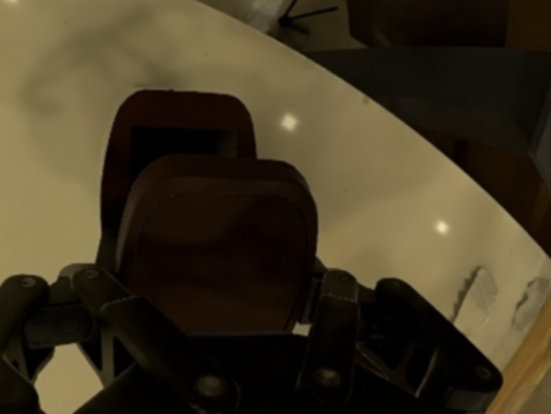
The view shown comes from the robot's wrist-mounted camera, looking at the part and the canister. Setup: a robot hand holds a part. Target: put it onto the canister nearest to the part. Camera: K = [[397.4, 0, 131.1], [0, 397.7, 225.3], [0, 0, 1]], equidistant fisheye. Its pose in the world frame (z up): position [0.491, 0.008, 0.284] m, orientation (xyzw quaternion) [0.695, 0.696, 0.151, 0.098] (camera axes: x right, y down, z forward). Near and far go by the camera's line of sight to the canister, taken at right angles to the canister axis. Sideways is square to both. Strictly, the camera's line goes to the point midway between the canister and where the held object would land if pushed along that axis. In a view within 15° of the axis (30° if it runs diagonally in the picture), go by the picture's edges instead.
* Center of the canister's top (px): (180, 206)
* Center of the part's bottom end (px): (210, 282)
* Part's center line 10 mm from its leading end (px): (214, 300)
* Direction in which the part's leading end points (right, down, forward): [0.02, -0.50, 0.87]
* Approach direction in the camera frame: [-0.07, -0.35, 0.94]
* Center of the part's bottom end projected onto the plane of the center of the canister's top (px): (195, 254)
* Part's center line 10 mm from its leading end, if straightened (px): (217, 296)
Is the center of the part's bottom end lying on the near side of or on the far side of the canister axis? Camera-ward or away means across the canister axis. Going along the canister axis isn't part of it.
Far side
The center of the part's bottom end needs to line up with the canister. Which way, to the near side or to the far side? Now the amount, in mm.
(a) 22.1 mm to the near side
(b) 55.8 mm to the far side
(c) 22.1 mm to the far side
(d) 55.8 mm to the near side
a
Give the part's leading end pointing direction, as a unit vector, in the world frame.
[-0.17, 0.09, -0.98]
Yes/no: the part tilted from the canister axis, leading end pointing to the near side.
Yes
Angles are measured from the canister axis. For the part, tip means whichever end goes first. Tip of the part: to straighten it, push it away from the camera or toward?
Away
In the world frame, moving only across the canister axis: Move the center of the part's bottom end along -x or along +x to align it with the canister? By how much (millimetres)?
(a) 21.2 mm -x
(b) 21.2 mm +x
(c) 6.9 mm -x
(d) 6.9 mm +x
a
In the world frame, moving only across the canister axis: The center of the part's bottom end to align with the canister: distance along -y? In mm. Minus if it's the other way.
7.6
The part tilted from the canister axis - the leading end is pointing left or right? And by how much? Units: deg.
Right, 9.6°
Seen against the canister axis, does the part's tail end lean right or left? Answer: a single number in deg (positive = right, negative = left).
-9.6
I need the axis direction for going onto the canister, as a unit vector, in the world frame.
[0.00, 0.00, -1.00]
